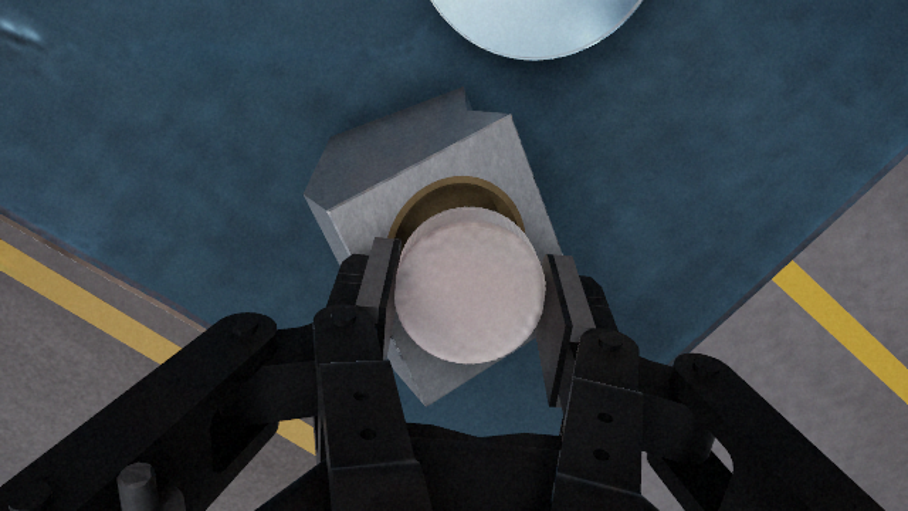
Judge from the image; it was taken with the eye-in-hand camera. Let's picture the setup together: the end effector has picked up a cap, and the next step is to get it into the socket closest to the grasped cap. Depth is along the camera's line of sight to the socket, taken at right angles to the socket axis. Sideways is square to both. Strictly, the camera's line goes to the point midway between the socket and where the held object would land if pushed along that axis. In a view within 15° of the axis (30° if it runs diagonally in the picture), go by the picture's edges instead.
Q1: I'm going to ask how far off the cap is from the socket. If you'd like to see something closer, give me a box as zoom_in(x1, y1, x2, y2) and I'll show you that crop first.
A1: zoom_in(300, 70, 560, 330)
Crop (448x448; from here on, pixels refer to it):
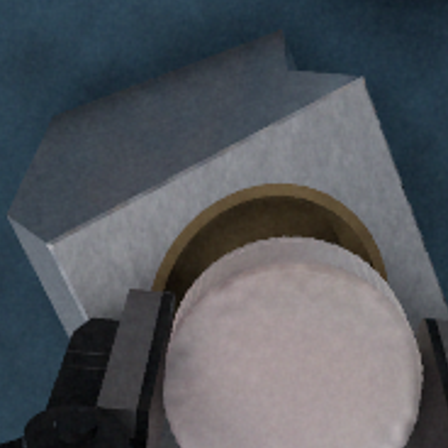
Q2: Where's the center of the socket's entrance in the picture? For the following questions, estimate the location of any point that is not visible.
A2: [273, 315]
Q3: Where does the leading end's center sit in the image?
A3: [289, 354]
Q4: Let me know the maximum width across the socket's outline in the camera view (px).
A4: 241 px
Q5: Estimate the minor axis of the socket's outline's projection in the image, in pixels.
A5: 213 px
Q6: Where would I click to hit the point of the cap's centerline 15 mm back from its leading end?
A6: [292, 385]
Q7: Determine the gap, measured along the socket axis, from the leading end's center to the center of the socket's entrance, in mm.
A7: 9.2 mm
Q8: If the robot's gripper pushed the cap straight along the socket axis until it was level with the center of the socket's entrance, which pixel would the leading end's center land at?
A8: [267, 341]
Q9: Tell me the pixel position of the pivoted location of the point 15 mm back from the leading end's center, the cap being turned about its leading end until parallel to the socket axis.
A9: [331, 379]
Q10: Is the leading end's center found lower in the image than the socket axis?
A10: yes
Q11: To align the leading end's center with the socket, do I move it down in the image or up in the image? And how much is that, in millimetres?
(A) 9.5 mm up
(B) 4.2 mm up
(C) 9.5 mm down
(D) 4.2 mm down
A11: B
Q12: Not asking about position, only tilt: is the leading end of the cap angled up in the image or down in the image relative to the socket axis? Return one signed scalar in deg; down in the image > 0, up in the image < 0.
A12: -14
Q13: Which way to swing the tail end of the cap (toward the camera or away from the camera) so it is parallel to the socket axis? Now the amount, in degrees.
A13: away, 18 deg
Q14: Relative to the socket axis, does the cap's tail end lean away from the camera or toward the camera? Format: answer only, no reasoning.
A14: toward
